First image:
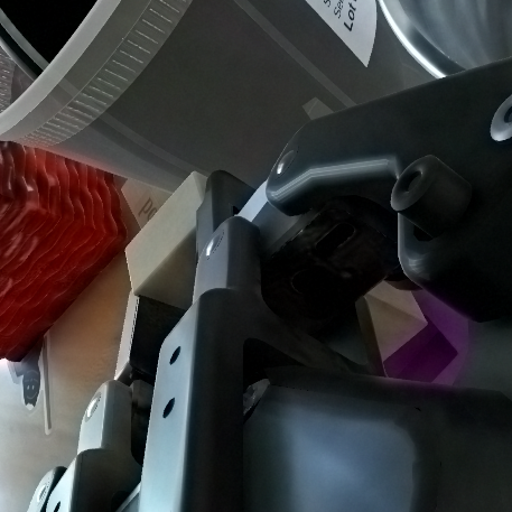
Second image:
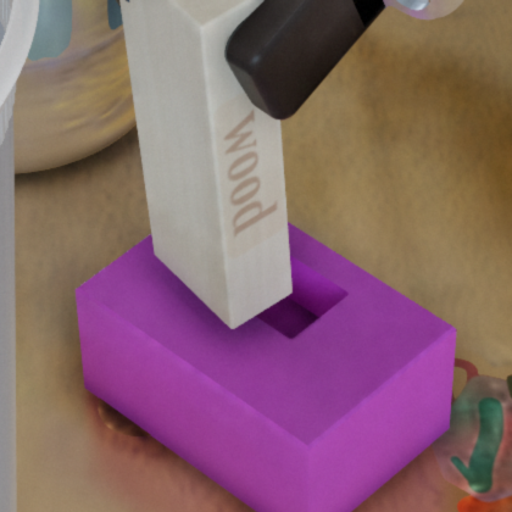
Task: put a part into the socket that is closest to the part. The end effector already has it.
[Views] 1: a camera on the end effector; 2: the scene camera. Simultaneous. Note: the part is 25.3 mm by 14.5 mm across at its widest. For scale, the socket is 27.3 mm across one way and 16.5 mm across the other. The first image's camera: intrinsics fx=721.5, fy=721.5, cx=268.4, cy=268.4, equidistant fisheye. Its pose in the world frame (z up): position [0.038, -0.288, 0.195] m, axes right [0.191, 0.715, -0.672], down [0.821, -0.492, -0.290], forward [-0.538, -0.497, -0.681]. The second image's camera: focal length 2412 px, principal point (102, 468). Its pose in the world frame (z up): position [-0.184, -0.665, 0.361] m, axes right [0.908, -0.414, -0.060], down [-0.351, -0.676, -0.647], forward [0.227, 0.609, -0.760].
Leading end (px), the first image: (384, 333)
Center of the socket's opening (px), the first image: (408, 368)
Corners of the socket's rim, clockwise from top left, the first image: (424, 313), (458, 353), (390, 424), (361, 382)
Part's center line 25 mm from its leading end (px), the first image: (325, 306)
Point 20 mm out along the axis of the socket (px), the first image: (366, 354)
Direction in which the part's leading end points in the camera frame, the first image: [0.71, 0.33, 0.63]
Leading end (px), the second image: (222, 273)
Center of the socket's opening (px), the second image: (268, 282)
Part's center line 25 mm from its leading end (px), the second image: (213, 182)
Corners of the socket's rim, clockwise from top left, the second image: (187, 270), (246, 226), (350, 293), (291, 340)
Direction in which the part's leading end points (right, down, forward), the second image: [0.11, 0.60, 0.79]
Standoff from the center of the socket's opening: 6.9 mm
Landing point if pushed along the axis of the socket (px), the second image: (223, 299)
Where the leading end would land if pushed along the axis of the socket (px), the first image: (398, 338)

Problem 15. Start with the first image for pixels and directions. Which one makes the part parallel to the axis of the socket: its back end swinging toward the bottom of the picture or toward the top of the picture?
Down

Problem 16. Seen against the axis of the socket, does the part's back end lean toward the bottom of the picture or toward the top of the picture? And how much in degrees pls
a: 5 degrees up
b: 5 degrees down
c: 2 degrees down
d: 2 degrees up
d

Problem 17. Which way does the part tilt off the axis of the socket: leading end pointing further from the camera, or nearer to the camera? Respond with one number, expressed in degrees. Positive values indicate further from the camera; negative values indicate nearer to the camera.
-4

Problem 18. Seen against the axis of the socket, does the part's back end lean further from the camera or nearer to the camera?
Further

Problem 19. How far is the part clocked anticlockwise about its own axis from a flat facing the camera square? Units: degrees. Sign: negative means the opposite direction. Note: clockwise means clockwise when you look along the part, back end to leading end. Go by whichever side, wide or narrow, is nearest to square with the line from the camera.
-33

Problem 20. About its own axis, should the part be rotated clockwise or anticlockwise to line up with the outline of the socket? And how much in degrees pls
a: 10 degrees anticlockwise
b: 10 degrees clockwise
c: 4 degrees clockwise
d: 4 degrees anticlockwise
a

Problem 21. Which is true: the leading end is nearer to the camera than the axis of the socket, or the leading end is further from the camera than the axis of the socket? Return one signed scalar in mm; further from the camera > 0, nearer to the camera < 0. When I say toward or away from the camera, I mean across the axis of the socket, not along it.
6.8

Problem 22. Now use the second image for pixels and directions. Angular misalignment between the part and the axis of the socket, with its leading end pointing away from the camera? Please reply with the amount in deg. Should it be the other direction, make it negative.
3

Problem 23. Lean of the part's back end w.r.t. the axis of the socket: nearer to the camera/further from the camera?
Nearer
